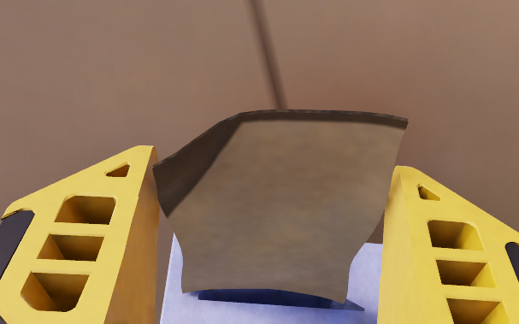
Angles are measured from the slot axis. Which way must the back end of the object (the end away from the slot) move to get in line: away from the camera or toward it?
Away from the camera
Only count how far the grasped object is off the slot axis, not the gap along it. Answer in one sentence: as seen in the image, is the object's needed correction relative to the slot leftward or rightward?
Its needed correction is rightward.
